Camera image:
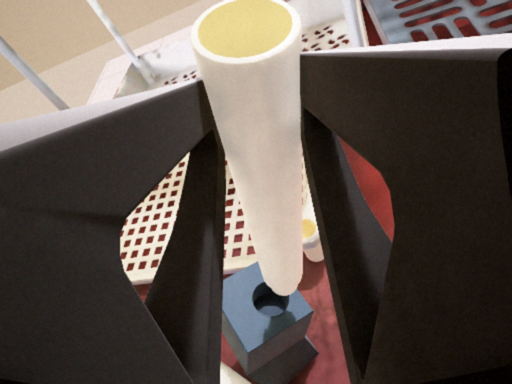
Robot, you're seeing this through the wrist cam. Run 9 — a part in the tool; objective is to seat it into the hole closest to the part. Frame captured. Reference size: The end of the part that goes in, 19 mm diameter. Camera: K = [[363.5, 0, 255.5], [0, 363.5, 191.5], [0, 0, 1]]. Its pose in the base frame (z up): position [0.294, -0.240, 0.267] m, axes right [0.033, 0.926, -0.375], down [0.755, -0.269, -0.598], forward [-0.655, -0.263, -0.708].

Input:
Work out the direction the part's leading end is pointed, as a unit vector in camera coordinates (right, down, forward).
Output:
[0.11, 0.52, 0.84]
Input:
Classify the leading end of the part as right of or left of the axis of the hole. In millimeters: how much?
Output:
right, 5.6 mm
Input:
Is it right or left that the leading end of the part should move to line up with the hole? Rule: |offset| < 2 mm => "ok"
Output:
left
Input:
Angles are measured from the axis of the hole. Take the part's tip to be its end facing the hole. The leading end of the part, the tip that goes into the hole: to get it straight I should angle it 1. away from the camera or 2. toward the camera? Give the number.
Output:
2
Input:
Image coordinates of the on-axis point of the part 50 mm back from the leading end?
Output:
(277, 240)
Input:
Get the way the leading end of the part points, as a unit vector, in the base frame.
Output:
[-0.15, -0.26, -0.95]
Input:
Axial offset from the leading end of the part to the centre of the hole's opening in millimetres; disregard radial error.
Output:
24.3 mm
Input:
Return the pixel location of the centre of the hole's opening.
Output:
(270, 298)
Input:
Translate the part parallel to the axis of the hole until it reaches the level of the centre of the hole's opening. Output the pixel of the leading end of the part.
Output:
(280, 301)
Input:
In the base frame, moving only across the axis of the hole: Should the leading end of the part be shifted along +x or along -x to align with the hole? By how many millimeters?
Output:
-x, 2.2 mm
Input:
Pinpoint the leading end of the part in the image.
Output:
(283, 281)
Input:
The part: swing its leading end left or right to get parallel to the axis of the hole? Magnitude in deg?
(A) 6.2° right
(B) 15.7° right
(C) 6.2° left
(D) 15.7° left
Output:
C
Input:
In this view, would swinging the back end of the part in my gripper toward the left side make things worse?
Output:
Yes
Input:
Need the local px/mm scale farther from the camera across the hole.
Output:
1.7
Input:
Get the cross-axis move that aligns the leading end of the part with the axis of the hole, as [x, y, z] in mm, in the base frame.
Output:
[-2.2, -4.8, 2.1]
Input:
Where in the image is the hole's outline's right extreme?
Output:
(289, 301)
